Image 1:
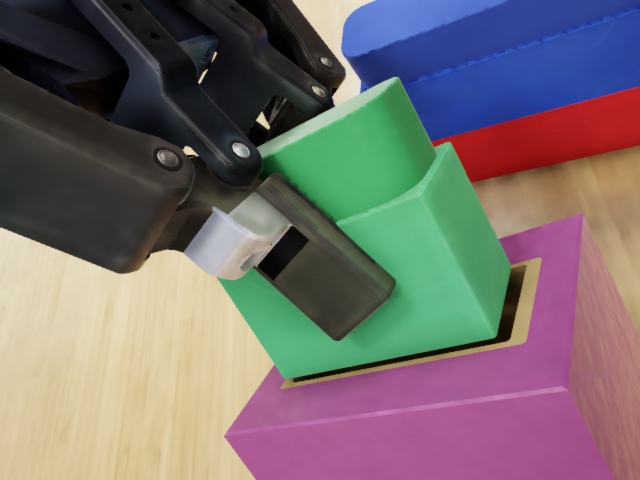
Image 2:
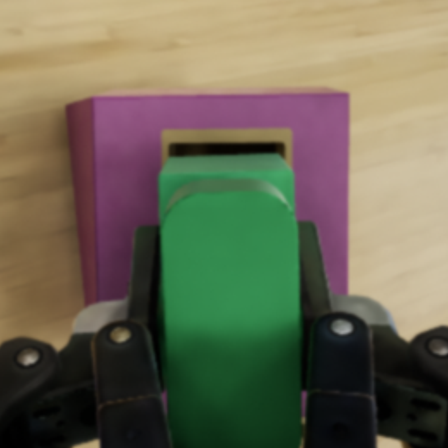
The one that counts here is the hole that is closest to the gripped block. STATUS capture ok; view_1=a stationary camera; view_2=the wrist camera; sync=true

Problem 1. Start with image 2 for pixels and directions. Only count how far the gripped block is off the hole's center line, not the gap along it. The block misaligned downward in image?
Yes
